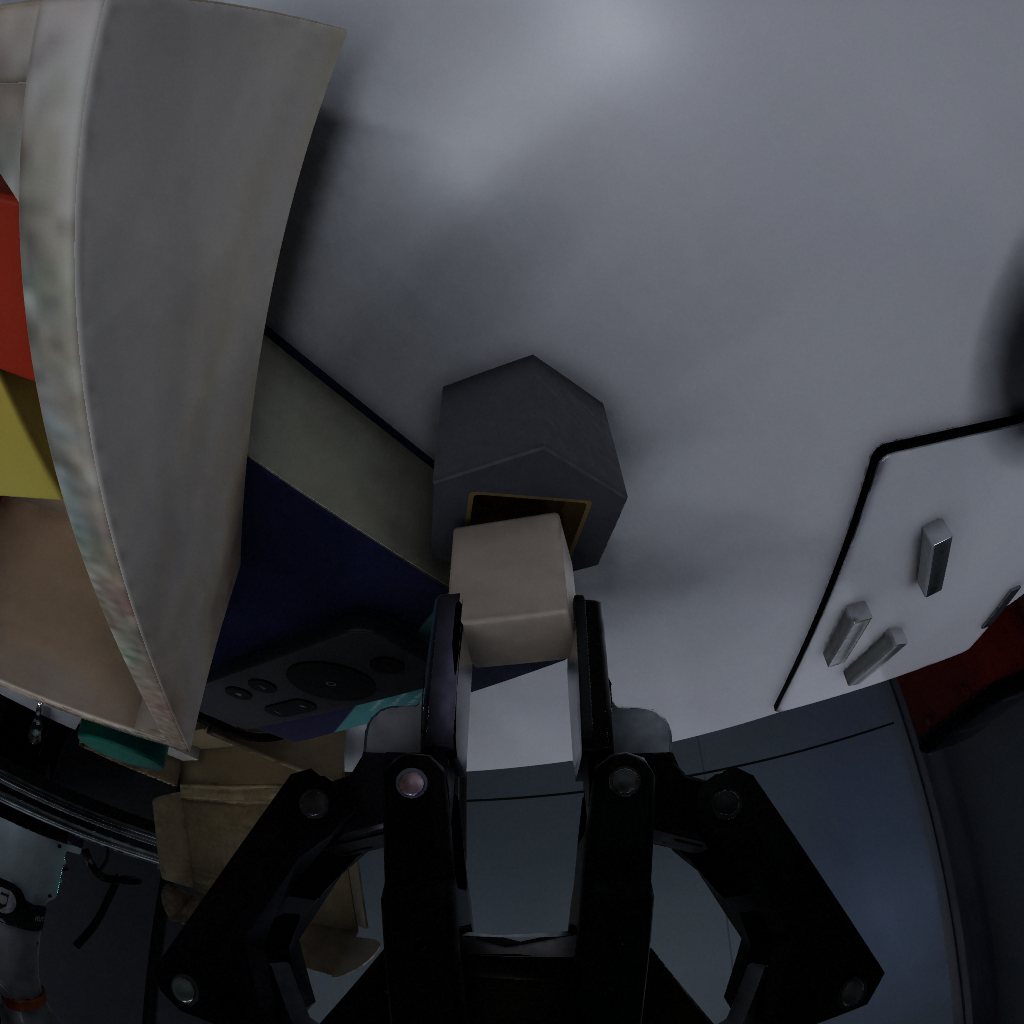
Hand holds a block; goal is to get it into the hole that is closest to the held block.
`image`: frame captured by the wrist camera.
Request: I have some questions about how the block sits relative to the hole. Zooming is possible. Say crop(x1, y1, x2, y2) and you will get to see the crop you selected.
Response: crop(330, 460, 600, 730)
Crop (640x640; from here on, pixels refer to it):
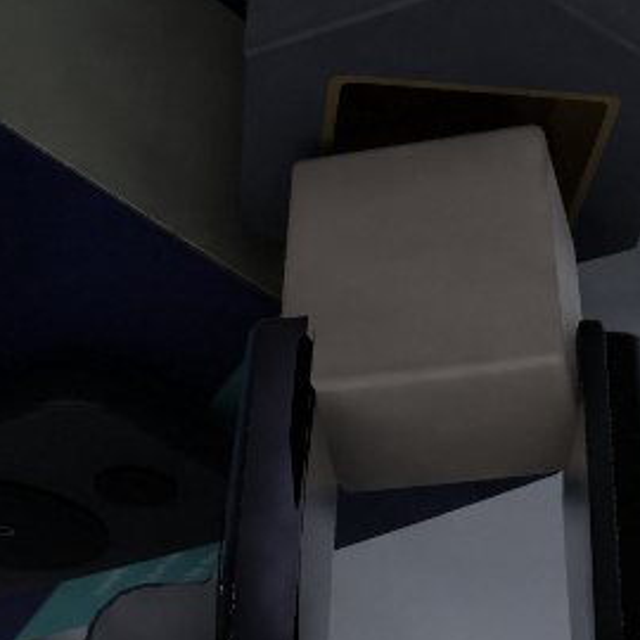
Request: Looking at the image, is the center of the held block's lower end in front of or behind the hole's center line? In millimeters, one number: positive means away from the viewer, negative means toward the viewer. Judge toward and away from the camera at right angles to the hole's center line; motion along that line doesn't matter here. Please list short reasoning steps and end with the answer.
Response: Leading end at (438, 203), hole at (459, 162)
Gap along the axis ≈ 4.3 mm
Pushed straight in, it lands at (437, 173)
Its miss has a component of 9.1 px away from the viewer
Scale that way ≈ 5.78 px/mm
Offset = 9.1 / 5.78 = 1.6 mm
Final answer: 1.6
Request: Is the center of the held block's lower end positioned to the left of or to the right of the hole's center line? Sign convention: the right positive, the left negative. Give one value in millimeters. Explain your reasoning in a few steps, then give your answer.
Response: Leading end at (438, 203), hole at (459, 162)
Gap along the axis ≈ 4.3 mm
Pushed straight in, it lands at (437, 173)
Its miss has a component of 23.0 px to the left
Scale that way ≈ 8.98 px/mm
Offset = 23.0 / 8.98 = 2.6 mm
Final answer: -2.6
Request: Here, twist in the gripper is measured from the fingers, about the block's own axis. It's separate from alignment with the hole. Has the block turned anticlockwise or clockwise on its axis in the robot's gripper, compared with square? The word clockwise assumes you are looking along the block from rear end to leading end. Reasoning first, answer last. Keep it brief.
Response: Across its leading end, its midline runs from (321, 220) to (559, 185)
Square in the fingers, that would run from (316, 203) to (561, 203)
So it's rolled about 13° anticlockwise
Final answer: Anticlockwise
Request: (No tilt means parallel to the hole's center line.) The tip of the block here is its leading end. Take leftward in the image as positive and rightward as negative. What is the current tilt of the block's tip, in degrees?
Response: -3°
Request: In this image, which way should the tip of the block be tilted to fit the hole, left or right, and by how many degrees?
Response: Left, 3 degrees
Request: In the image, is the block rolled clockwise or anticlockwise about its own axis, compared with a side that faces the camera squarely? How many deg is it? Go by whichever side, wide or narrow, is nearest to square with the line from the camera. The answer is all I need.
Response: 15° anticlockwise
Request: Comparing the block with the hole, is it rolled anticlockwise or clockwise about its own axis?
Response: Anticlockwise
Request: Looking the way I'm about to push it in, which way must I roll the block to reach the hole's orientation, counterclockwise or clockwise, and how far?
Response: Clockwise, 23°.
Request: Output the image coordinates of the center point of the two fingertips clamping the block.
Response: (451, 376)
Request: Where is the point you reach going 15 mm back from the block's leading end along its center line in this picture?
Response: (436, 316)
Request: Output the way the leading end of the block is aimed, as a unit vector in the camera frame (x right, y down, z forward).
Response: [0.02, -0.73, 0.68]
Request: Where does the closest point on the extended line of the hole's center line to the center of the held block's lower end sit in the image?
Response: (461, 193)
